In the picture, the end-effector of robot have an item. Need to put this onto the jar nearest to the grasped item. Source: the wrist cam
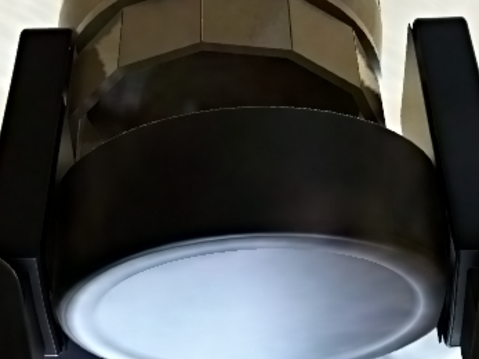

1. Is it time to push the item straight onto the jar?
Not yet. Swing the item's rear end 12° closer to the camera, pivoting on its leading end. Move the item 3.1 mm left. Then push it straight on.

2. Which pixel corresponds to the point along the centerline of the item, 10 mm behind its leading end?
(252,275)

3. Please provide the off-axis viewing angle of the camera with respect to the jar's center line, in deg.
50

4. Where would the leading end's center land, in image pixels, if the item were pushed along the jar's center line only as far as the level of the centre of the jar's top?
(246,161)

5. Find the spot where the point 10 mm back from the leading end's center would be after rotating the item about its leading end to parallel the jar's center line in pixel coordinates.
(250,266)
